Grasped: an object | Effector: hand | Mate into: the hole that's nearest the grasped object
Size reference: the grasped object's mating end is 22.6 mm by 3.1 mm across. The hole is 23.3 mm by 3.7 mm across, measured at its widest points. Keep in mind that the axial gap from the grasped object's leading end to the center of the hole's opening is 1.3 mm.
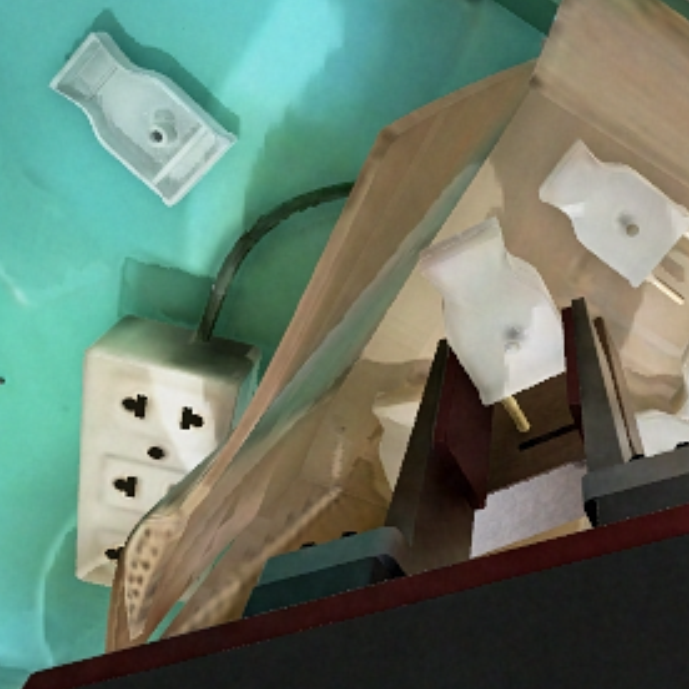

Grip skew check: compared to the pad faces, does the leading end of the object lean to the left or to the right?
Right
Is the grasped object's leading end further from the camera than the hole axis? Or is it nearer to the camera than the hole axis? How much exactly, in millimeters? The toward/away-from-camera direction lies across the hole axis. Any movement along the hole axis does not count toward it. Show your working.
Leading end at (555, 414), hole at (555, 433)
Gap along the axis ≈ 1.3 mm
Pushed straight in, it lands at (557, 418)
Its miss has a component of 12.7 px further from the camera
Scale that way ≈ 1.85 px/mm
Offset = 12.7 / 1.85 = 6.9 mm
=> Further, 6.9 mm
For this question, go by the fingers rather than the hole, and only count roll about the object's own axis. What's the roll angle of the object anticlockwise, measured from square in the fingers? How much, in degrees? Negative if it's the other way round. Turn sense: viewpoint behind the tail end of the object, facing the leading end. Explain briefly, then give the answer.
Across its leading end, its midline runs from (520, 430) to (591, 398)
Square in the fingers, that would run from (519, 427) to (592, 402)
So it's rolled about 8° anticlockwise
=> 8
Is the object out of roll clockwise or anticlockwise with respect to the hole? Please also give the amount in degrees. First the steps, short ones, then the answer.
Across its leading end, its midline runs from (520, 430) to (591, 398)
Matched to the hole, that would run from (520, 428) to (591, 400)
So it's rolled about 5° anticlockwise
=> Anticlockwise, 5 degrees
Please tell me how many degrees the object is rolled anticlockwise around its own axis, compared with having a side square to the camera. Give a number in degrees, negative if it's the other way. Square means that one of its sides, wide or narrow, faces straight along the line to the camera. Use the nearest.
-9
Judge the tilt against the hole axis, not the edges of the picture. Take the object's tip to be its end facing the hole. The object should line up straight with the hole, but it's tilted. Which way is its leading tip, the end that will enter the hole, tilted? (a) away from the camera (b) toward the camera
a
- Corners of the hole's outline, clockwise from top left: (517, 444), (593, 415), (594, 422), (517, 452)
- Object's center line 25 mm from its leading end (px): (519, 352)
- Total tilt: 10 degrees
